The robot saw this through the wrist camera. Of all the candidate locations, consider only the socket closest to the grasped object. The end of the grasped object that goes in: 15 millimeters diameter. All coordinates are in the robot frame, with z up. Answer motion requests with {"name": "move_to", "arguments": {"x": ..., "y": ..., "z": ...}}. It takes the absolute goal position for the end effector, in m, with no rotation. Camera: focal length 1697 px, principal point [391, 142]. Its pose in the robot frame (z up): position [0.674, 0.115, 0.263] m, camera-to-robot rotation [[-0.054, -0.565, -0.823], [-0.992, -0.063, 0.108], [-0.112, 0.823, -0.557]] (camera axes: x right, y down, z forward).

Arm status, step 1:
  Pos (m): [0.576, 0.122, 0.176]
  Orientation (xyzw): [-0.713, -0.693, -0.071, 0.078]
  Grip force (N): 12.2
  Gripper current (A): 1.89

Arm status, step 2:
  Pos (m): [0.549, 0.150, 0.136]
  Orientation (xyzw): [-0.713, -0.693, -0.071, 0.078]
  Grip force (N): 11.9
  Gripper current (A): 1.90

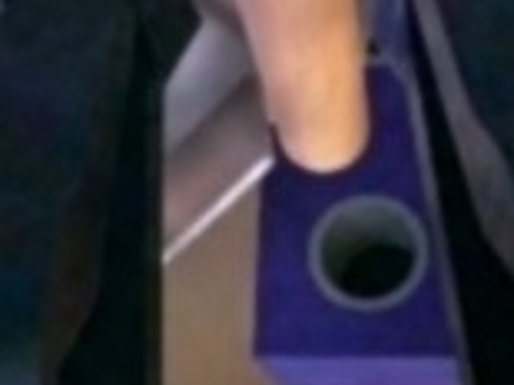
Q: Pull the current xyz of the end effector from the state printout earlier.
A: [0.549, 0.150, 0.136]

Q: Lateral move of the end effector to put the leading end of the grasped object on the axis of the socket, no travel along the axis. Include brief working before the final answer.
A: Now at [0.549, 0.150, 0.136]
Move by [-0.002, -0.002, 0.006]
x: 0.549 - 0.002 = 0.547
y: 0.150 - 0.002 = 0.148
z: 0.136 + 0.006 = 0.142
Answer: {"name": "move_to", "arguments": {"x": 0.547, "y": 0.148, "z": 0.142}}

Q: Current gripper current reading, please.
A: 1.90 A
